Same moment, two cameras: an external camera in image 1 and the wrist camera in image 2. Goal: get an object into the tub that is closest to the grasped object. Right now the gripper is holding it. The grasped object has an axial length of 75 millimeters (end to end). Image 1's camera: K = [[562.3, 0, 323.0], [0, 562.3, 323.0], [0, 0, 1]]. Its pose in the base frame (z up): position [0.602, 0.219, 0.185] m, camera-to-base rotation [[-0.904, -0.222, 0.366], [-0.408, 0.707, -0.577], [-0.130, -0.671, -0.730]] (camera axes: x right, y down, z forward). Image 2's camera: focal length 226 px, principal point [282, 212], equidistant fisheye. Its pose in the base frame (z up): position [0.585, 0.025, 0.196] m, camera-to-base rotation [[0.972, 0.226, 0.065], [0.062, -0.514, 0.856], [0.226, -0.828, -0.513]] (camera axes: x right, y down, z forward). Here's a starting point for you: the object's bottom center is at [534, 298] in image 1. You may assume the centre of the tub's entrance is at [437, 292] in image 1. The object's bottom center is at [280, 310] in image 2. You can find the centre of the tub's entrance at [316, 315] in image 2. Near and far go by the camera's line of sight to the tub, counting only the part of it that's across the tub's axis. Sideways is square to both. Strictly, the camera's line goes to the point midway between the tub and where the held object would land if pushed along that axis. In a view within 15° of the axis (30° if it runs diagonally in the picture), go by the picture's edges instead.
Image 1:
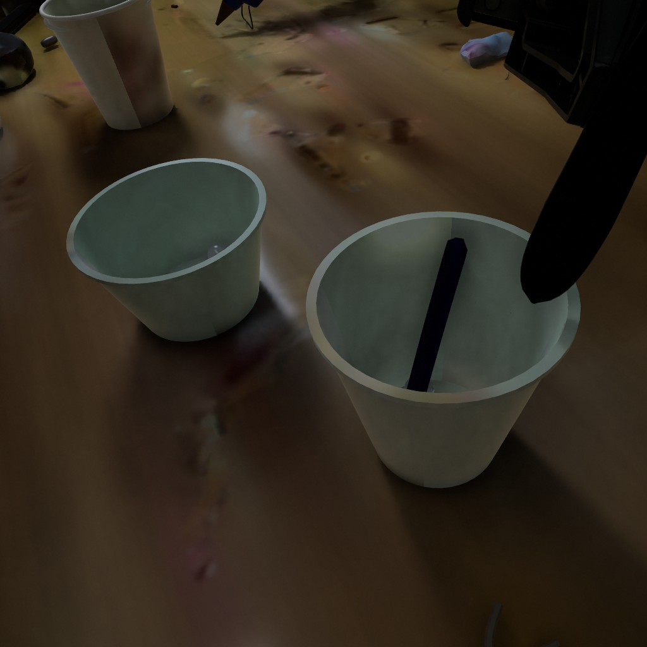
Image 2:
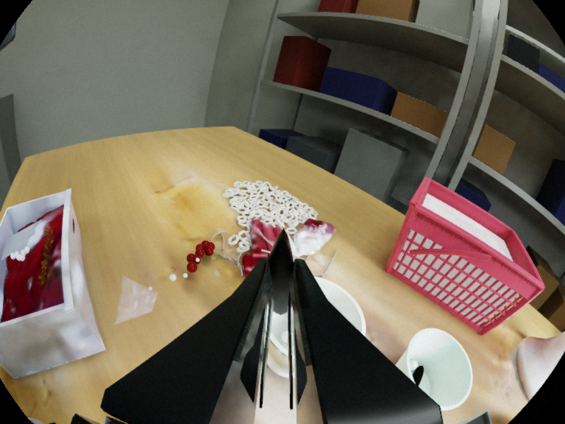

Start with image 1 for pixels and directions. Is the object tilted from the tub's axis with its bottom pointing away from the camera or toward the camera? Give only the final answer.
Toward
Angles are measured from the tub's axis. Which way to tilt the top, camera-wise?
Toward the camera.
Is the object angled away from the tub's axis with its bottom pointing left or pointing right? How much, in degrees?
Left, 14°
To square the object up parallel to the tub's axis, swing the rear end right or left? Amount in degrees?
Left, 14°
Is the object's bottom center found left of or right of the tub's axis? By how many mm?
Right, 25.3 mm
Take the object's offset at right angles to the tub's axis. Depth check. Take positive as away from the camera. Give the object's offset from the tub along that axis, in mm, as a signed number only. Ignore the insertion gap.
-1.6
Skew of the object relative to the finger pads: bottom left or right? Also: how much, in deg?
0°
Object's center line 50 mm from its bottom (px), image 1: [630, 107]
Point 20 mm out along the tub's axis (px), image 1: [438, 236]
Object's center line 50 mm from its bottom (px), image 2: [280, 270]
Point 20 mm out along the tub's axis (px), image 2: [327, 298]
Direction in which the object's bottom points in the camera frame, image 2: [-0.01, 0.73, 0.69]
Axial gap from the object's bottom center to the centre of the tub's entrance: 2.8 mm
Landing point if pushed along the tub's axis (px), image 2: [279, 313]
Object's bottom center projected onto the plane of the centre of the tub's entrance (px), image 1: [533, 305]
